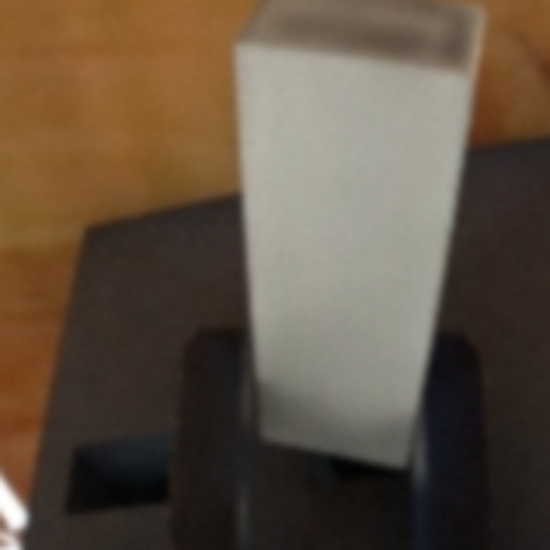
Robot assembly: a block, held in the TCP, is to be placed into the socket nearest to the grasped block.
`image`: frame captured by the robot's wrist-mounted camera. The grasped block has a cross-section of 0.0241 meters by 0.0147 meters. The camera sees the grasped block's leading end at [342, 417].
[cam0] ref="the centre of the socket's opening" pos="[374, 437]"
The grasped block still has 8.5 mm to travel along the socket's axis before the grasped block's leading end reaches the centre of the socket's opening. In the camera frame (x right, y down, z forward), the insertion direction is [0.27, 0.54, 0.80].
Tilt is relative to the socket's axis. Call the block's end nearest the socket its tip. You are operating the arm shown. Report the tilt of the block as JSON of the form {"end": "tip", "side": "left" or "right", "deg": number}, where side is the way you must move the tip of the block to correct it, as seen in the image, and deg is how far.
{"end": "tip", "side": "right", "deg": 14}
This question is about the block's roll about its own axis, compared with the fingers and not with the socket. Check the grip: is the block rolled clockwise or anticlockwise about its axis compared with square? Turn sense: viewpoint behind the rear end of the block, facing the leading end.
Clockwise
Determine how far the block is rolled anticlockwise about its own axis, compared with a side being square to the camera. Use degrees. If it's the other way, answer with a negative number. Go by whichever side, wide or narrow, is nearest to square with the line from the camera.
-9
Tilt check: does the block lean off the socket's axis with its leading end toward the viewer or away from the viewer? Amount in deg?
Away, 6 degrees
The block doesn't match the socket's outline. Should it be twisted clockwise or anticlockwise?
anticlockwise
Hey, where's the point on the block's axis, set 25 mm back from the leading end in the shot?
[348, 322]
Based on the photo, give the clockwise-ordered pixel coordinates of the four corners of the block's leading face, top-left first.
[282, 368], [421, 396], [406, 469], [260, 440]
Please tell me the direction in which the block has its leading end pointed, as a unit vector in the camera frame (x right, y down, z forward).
[0.00, 0.54, 0.84]
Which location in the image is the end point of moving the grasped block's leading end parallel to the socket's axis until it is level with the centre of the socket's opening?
[353, 444]
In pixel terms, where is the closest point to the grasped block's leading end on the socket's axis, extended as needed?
[364, 410]
